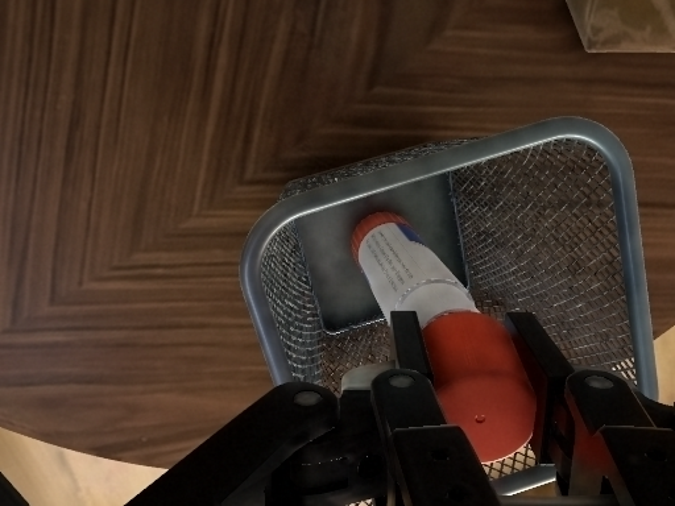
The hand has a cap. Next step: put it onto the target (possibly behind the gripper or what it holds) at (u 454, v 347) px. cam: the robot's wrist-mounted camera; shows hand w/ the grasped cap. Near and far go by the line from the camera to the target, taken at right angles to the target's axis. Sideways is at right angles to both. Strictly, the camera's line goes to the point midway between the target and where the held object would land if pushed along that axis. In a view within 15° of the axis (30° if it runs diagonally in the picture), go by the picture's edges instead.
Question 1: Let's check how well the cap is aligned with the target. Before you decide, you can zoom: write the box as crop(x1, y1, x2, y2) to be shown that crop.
crop(340, 260, 550, 470)
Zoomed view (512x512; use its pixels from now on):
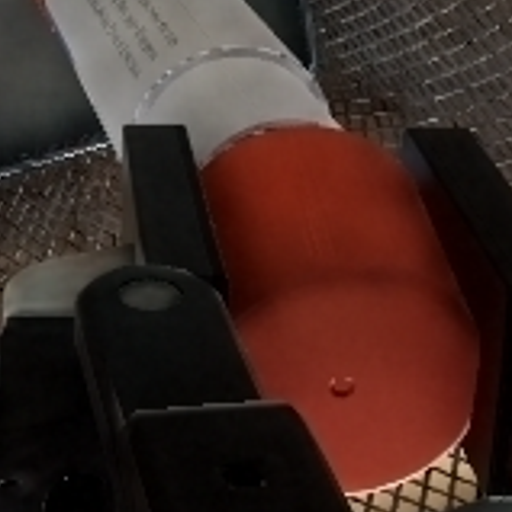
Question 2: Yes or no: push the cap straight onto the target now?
No. Swing the cap's back end 11° to the right, pivoting on its leading end. Shift the cap 1.5 mm away from the viewer. Then push it straight on.
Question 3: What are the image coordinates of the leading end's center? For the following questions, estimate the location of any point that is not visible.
(298, 234)
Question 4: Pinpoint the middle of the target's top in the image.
(278, 213)
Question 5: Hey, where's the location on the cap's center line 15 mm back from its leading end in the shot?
(322, 317)
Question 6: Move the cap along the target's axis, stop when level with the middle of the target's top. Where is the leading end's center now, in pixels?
(275, 201)
